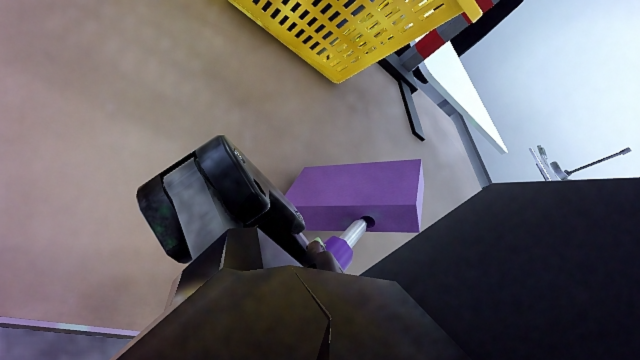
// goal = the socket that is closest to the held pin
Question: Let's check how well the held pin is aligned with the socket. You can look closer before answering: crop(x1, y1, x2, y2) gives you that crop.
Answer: crop(300, 190, 400, 290)
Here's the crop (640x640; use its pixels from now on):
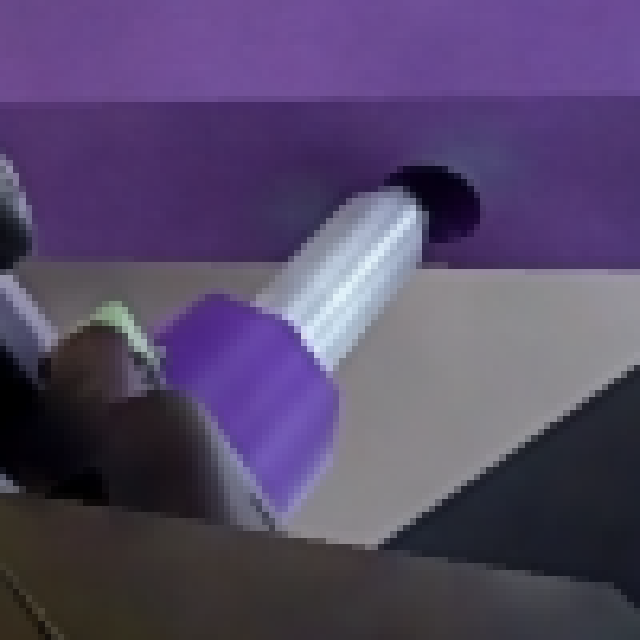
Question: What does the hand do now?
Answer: Swing the held pin's rear end 14° right and 8° away from the camera, pivoting on its leading end. Shift the held pin 2.9 mm right. Then push it straight in.
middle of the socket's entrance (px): (431, 203)
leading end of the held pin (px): (400, 212)
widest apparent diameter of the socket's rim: 103 px
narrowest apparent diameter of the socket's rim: 75 px
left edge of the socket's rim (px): (382, 188)
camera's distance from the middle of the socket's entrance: 22.1 cm
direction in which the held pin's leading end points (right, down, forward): [0.51, -0.34, 0.79]
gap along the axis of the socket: 3.0 mm
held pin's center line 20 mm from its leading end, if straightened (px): (359, 341)
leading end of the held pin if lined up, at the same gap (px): (425, 221)
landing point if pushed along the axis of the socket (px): (406, 194)
